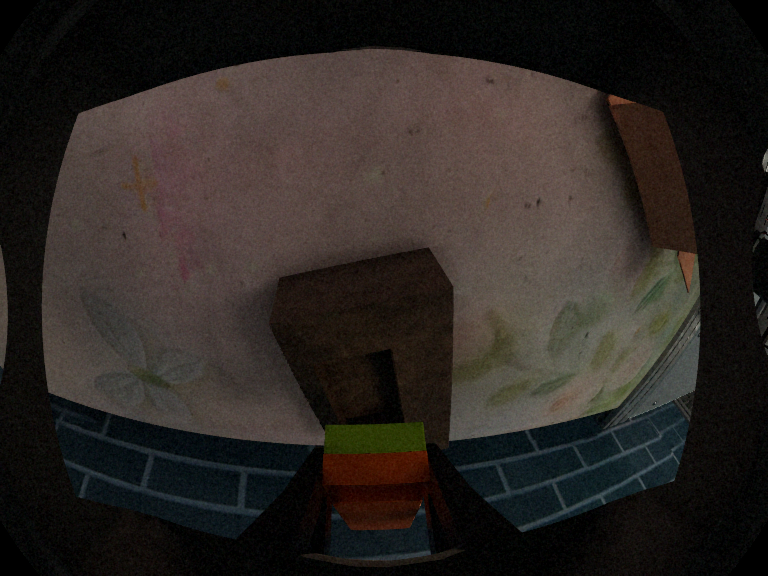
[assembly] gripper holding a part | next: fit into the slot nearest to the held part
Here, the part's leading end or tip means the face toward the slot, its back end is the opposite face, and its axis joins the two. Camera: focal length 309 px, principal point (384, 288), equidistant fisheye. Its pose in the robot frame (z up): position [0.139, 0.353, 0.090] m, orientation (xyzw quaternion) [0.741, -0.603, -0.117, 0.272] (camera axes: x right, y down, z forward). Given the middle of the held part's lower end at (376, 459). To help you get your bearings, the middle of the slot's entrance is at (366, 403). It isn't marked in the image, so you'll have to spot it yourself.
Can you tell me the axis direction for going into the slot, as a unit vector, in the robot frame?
[0.00, 0.00, -1.00]
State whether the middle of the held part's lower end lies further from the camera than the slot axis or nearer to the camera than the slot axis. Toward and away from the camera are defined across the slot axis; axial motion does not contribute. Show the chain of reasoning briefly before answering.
Leading end at (376, 459), slot at (366, 403)
Gap along the axis ≈ 29.7 mm
Pushed straight in, it lands at (367, 401)
Its miss has a component of 2.0 px nearer to the camera
Scale that way ≈ 1.26 px/mm
Offset = 2.0 / 1.26 = 1.6 mm
So: Nearer
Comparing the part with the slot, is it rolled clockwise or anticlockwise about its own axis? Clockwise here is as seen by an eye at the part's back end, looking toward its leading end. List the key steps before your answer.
Across its leading end, its midline runs from (337, 459) to (415, 457)
Matched to the slot, that would run from (338, 461) to (415, 455)
So it's rolled about 7° clockwise
So: Clockwise
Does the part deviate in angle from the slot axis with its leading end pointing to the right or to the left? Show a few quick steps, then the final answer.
Leading end at (376, 459)
20 mm back along its center line: (378, 507)
If it were straight, that would be at (384, 505)
The difference has a component of 6.3 px to the left
At about 2.78 px/mm, that's 6.3 / 2.78 = 2.3 mm
Its back end leans asin(2.3 / 20) = 7° that way, so its leading end points to the right
So: Right
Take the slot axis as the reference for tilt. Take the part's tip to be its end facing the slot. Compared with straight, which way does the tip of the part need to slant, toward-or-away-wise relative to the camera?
Away from the camera
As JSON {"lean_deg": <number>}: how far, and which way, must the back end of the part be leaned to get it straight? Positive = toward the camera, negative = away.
{"lean_deg": 4}
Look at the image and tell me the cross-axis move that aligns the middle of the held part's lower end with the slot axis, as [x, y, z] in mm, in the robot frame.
[-1.7, 0.1, 0.0]
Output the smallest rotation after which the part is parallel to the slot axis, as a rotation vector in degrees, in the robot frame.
[5, 5, 0]
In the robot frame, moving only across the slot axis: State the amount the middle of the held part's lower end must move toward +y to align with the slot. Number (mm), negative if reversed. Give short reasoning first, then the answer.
Move to the right ≈ -0.6 mm, along [0.29, -0.96, 0.00]
Move further from the camera ≈ 1.6 mm, along [-0.96, -0.29, 0.00]
y: -0.6 × -0.96 + 1.6 × -0.29 = 0.1 mm
So: 0.1
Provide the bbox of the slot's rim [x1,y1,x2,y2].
[312, 348, 405, 440]
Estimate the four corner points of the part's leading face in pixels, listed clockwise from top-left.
(324, 424), (423, 421), (410, 480), (346, 482)
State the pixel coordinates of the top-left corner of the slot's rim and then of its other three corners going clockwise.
(312, 364), (392, 348), (405, 429), (348, 440)
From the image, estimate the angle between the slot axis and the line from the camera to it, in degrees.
55
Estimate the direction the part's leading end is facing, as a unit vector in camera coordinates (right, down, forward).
[-0.04, -0.60, 0.80]
